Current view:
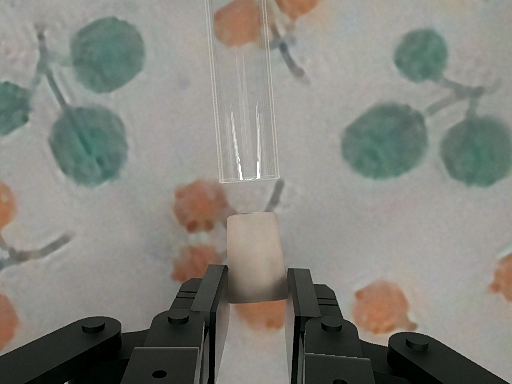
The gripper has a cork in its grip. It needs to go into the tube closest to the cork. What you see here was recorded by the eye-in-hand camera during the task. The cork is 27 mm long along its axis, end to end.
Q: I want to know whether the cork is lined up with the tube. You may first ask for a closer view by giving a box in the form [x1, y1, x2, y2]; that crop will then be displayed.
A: [170, 150, 370, 350]
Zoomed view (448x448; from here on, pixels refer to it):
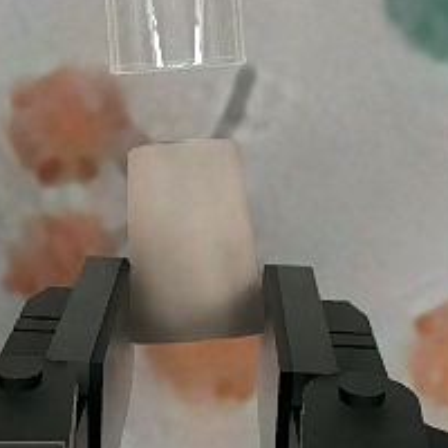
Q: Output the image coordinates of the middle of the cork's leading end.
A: (183, 146)
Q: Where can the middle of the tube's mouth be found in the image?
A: (178, 69)
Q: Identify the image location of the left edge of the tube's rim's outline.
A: (119, 73)
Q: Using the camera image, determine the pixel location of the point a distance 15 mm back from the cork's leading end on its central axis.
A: (191, 251)
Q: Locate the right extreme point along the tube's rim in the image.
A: (238, 64)
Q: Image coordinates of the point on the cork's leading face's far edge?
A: (184, 152)
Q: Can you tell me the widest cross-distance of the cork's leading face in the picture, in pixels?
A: 112
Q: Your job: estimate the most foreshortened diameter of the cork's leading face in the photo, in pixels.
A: 13
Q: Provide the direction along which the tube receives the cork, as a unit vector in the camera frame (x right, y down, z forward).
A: [-0.08, -1.00, -0.03]
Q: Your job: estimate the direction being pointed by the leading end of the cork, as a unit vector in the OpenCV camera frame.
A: [-0.08, -0.98, 0.16]
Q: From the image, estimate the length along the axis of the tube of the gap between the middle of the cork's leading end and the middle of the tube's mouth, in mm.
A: 11.1
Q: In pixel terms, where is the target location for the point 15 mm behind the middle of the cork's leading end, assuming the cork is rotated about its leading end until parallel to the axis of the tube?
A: (192, 249)
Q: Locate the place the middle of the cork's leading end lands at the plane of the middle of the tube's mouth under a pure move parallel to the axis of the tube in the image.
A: (177, 69)
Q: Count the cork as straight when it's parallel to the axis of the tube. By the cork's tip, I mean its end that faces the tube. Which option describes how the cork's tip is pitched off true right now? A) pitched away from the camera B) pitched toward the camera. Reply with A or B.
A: A
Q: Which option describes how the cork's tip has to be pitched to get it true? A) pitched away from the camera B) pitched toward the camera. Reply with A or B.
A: B
